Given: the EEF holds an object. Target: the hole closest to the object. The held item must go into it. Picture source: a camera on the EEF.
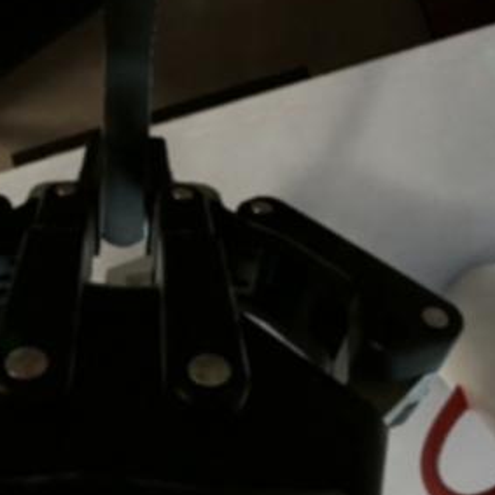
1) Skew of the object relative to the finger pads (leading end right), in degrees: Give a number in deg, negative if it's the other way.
0
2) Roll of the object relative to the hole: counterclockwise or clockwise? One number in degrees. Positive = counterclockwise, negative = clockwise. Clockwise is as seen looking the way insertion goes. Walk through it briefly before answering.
Across its leading end, its midline runs from (108, 247) to (137, 246)
Matched to the hole, that would run from (108, 245) to (137, 247)
So it's rolled about 11° counterclockwise
=> 11
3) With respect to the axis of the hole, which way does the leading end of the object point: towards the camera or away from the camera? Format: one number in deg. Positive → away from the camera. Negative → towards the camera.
5
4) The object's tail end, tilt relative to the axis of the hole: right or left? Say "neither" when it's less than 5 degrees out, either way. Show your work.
Leading end at (123, 246)
50 mm back along its center line: (127, 105)
If it were straight, that would be at (99, 105)
The difference has a component of 27.4 px right
At about 3.14 px/mm, that's 27.4 / 3.14 = 8.7 mm
Its tail end leans asin(8.7 / 50) = 10° that way, so its leading end points left
=> Right
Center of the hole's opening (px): (154, 276)
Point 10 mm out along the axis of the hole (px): (150, 252)
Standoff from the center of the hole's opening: 13.4 mm
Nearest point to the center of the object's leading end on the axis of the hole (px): (149, 243)
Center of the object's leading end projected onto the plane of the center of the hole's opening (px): (128, 279)
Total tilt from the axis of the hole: 11 degrees
